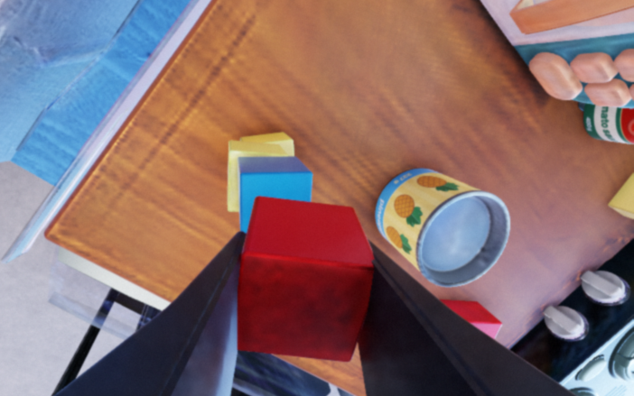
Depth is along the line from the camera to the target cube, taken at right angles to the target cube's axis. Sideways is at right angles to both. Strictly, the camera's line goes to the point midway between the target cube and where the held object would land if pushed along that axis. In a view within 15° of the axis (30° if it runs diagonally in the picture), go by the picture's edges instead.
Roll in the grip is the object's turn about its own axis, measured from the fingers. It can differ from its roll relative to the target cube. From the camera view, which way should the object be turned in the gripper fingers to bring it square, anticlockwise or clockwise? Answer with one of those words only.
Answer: anticlockwise

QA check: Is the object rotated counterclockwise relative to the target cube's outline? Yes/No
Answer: No

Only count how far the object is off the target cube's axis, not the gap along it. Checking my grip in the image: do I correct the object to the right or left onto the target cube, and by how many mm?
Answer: Left, 1.8 mm

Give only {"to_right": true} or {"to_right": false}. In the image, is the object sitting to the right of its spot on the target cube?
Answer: {"to_right": true}

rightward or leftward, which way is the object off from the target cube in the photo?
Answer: rightward

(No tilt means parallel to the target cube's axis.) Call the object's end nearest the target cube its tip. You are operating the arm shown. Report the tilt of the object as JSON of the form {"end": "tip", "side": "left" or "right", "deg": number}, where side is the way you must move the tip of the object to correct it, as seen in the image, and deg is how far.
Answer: {"end": "tip", "side": "left", "deg": 12}
